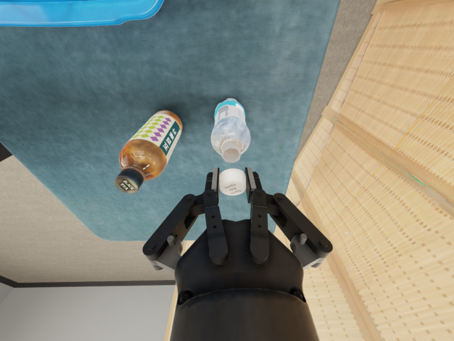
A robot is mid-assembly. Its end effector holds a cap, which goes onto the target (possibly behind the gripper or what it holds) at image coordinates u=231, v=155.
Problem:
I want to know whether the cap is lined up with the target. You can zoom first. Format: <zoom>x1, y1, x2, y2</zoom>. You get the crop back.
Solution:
<zoom>200, 120, 300, 220</zoom>
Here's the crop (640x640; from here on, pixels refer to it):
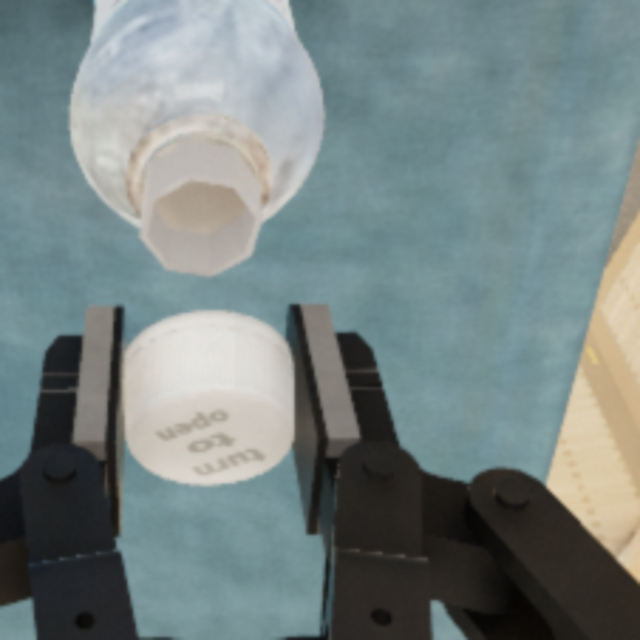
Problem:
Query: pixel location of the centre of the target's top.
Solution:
(200, 228)
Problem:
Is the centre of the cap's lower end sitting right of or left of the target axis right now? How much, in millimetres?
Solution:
Right, 0.2 mm
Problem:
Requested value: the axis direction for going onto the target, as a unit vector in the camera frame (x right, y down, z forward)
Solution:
[0.00, -0.63, 0.78]
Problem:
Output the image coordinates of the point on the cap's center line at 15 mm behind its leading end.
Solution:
(210, 434)
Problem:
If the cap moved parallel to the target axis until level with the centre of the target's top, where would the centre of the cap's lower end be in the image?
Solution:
(202, 250)
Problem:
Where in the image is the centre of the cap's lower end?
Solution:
(207, 365)
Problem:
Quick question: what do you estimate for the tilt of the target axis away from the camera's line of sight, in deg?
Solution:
34 degrees
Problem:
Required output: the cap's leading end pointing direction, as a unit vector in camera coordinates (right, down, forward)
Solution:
[-0.02, -0.76, 0.65]
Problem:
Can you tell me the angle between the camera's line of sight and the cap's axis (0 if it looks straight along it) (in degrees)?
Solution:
52 degrees
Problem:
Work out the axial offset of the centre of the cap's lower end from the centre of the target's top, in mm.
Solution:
36.4 mm
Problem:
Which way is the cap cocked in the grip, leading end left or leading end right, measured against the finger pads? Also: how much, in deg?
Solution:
0 degrees
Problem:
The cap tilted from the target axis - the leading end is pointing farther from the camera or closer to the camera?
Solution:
Closer
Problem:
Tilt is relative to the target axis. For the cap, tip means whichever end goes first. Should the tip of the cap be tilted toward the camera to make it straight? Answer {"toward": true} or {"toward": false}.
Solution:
{"toward": false}
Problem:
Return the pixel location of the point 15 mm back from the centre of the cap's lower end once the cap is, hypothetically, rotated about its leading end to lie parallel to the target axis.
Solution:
(209, 423)
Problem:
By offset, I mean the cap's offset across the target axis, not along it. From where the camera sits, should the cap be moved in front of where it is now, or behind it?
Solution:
in front
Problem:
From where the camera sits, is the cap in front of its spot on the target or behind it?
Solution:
behind
